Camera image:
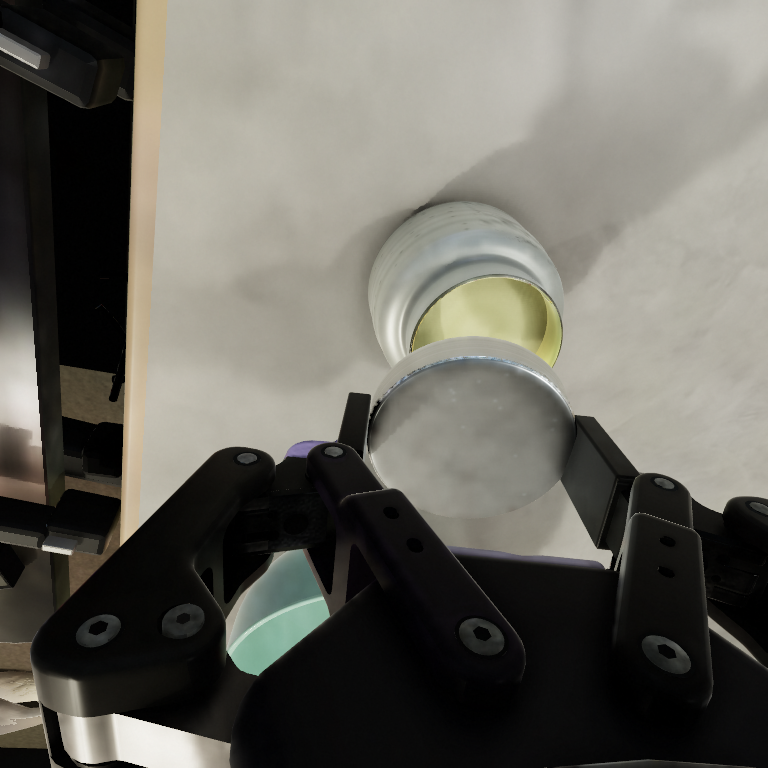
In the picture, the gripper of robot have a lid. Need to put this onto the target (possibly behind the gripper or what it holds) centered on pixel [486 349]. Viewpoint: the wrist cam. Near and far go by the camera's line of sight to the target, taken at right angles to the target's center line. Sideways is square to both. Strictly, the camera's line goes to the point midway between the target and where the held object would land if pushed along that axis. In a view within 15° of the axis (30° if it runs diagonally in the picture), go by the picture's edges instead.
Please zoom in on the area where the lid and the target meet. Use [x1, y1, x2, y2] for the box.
[210, 110, 610, 510]
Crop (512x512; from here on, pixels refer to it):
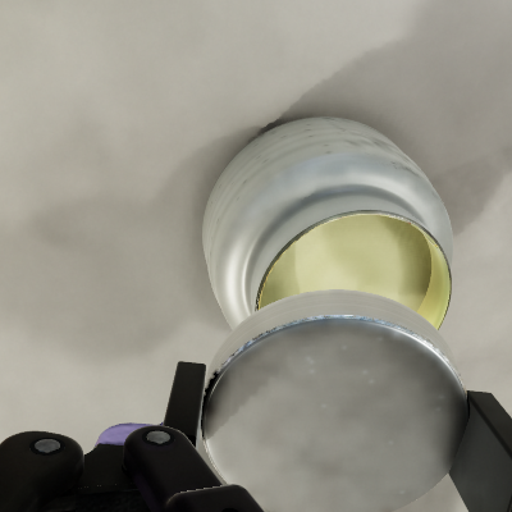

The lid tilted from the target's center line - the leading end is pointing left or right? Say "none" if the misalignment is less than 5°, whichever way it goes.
right

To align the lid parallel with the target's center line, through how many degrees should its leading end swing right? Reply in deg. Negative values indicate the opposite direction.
-9

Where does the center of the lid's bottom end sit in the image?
(329, 399)

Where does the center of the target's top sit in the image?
(354, 306)

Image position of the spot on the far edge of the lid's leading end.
(371, 484)

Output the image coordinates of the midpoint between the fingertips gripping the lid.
(330, 403)

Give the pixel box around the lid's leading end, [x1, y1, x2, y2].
[205, 288, 459, 490]

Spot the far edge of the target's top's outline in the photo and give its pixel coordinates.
(385, 377)

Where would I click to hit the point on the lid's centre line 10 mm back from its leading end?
(332, 424)

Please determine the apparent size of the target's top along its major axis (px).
205 px

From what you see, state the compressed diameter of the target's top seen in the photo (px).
166 px

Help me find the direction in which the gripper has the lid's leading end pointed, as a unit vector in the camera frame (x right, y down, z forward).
[0.07, -0.55, 0.83]

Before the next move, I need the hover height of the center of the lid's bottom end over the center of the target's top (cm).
3.54 cm

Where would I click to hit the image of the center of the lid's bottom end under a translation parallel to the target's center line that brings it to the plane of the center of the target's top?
(301, 328)

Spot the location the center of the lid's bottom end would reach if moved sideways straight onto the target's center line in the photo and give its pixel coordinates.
(391, 374)
